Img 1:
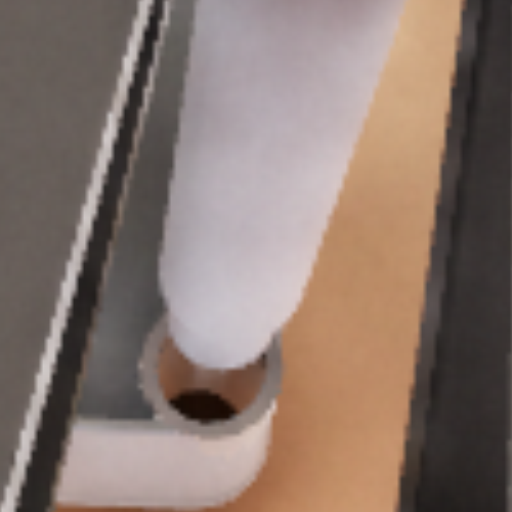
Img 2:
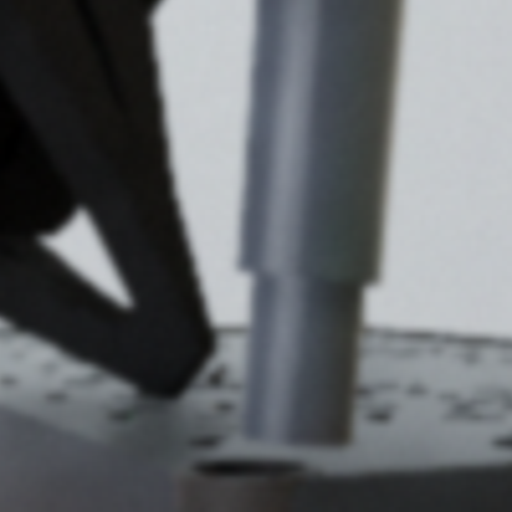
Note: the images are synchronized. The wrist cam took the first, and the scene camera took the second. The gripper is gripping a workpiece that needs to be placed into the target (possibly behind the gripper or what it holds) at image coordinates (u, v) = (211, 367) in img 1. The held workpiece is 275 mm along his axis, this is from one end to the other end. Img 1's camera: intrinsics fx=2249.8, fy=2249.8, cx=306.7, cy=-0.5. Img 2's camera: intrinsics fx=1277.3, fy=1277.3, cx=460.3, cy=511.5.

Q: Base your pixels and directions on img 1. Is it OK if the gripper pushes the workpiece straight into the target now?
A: Not yet. Tilt the workpiece's top 5 deg toward the bottom of the picture, pivoting on its lower end. Move the workpiece 0.9 mm to the left and 5.4 mm toward the bottom of the picture. Then push it straight in.
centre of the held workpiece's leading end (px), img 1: (221, 316)
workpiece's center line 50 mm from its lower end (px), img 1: (256, 176)
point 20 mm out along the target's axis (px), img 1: (218, 336)
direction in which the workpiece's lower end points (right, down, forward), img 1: [-0.10, 0.40, 0.91]
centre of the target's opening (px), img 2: (249, 468)
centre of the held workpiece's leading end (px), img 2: (296, 439)
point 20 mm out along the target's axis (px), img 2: (246, 286)
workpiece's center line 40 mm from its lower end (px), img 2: (325, 73)
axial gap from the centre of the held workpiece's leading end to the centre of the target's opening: 3.0 mm
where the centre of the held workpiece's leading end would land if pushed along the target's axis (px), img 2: (296, 465)
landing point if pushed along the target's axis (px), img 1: (220, 321)
